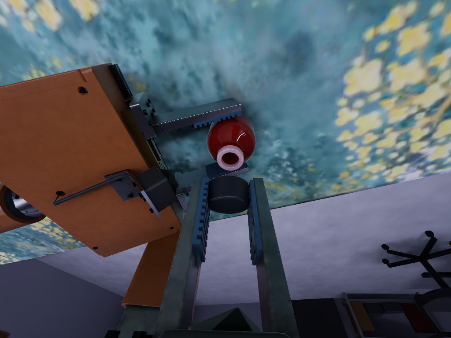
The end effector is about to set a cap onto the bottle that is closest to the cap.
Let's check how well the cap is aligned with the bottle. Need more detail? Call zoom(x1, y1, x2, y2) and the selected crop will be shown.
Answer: zoom(180, 120, 280, 220)
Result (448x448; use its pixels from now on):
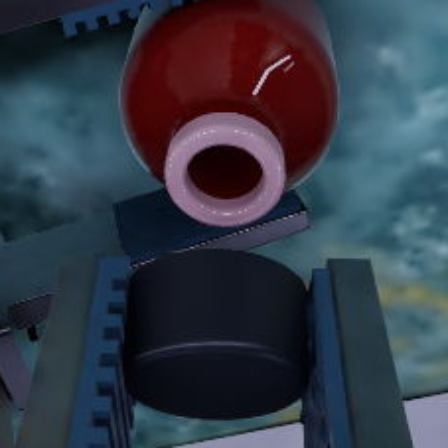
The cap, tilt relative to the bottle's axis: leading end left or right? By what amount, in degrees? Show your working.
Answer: Leading end at (216, 296)
10 mm back along its center line: (214, 361)
If it were straight, that would be at (213, 349)
The difference has a component of 2.5 px right
At about 7.49 px/mm, that's 2.5 / 7.49 = 0.3 mm
Its rear end leans asin(0.3 / 10) = 2° that way, so its leading end points left
Final answer: Left, 2 degrees
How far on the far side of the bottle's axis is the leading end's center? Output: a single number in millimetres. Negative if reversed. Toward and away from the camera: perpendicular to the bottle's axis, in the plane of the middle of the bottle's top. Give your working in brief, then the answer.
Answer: Leading end at (216, 296), bottle at (223, 181)
Gap along the axis ≈ 32.7 mm
Pushed straight on, it lands at (224, 167)
Its miss has a component of 14.2 px closer to the camera
Scale that way ≈ 4.62 px/mm
Offset = 14.2 / 4.62 = 3.1 mm
Final answer: -3.1
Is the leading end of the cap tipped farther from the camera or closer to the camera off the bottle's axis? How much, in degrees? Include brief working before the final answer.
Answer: If it were straight, the cap would be seen about 44° from end-on
It's seen about 61° from end-on
Its rear end leans 61 - 44 = 17° farther from the camera, so its leading end points closer to the camera
Final answer: Closer, 17 degrees
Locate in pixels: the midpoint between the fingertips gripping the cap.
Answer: (215, 315)
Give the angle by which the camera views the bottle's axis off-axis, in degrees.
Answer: 35 degrees
